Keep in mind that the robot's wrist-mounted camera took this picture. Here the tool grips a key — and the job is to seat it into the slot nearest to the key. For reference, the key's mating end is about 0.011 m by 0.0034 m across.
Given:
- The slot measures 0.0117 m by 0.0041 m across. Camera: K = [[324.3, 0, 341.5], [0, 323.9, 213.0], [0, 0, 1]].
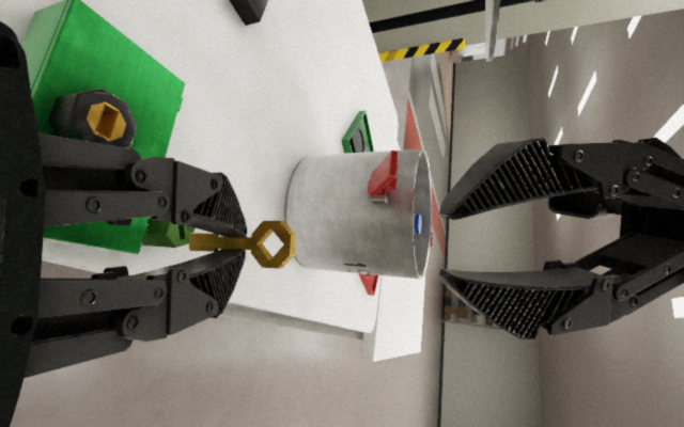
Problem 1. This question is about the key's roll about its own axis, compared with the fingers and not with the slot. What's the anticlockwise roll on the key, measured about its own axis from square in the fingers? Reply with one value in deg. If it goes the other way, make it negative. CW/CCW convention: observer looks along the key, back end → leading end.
+1
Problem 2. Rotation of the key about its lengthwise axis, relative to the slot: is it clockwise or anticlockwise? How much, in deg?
clockwise, 13°
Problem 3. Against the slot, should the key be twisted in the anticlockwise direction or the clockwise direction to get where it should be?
anticlockwise
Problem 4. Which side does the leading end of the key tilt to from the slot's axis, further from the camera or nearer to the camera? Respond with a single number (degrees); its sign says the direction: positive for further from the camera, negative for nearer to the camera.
+1
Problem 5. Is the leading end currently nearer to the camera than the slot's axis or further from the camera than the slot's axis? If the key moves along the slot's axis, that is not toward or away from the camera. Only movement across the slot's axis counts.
nearer
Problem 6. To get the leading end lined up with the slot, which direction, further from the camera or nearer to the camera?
further
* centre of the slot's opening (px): (181,230)
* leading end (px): (189,241)
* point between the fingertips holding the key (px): (234,242)
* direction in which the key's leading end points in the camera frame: [-0.92, 0.01, 0.38]
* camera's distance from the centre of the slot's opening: 23.6 cm
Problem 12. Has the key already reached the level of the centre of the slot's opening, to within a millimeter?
no
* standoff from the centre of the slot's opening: 10.9 mm
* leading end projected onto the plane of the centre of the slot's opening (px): (177,240)
